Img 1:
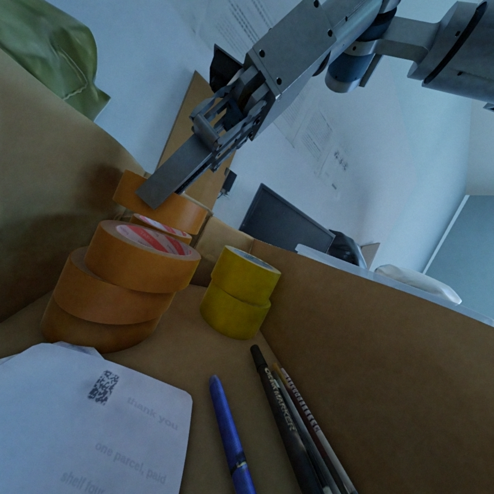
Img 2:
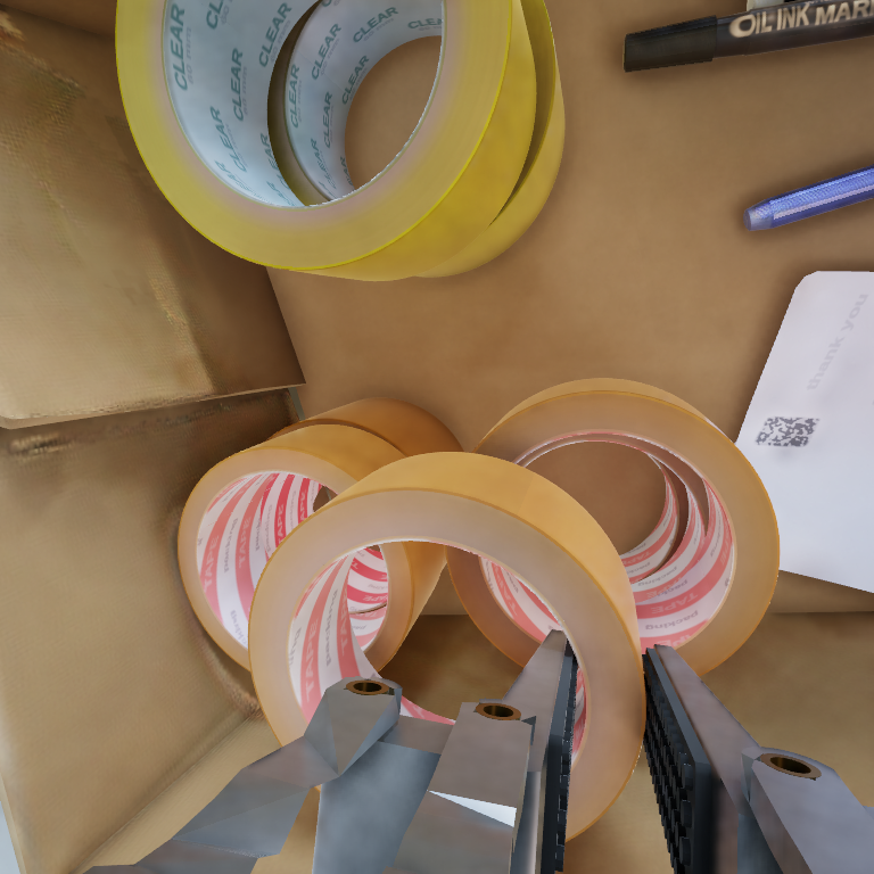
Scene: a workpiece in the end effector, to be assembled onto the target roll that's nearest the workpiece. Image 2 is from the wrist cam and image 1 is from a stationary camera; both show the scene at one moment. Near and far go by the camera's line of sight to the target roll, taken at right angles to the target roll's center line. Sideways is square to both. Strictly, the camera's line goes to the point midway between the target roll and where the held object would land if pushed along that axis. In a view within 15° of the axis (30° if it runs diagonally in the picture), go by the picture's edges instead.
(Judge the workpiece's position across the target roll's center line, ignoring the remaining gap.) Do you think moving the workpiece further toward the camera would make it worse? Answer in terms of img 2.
No

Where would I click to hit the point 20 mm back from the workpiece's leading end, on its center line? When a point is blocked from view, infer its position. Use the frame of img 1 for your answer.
(166,204)

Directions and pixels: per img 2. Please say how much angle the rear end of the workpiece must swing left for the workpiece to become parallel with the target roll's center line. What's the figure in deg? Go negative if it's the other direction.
0

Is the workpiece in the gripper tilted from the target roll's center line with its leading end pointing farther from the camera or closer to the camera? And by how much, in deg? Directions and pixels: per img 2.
0°

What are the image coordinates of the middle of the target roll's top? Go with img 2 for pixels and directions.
(599,551)

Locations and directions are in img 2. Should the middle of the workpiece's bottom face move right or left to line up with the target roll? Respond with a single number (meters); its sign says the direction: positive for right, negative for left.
0.0359

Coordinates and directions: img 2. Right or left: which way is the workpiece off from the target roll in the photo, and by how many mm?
Left, 35.9 mm

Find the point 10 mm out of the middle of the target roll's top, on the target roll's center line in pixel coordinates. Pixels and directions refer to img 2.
(599,564)

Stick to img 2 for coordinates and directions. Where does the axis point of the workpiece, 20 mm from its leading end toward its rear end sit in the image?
(443,649)

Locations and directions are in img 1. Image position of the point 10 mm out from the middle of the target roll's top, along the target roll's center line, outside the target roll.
(162,232)

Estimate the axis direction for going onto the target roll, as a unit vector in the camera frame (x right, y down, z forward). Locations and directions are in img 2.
[0.26, -0.20, 0.94]

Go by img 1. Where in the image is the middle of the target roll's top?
(158,240)

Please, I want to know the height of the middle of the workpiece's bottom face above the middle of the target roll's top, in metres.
0.0188

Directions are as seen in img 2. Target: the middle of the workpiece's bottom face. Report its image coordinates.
(460,613)

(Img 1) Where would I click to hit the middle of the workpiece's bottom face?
(160,218)

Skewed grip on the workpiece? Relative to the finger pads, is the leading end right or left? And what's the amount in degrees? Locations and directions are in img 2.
0°

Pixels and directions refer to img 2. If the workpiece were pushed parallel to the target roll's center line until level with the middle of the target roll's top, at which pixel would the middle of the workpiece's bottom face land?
(473,585)

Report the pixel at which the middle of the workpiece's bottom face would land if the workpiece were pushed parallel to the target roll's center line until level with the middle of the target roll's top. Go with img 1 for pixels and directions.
(154,230)

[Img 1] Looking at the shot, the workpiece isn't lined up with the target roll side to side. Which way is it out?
Left

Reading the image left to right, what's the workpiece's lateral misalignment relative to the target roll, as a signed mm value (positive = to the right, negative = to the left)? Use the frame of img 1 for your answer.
-7.7 mm
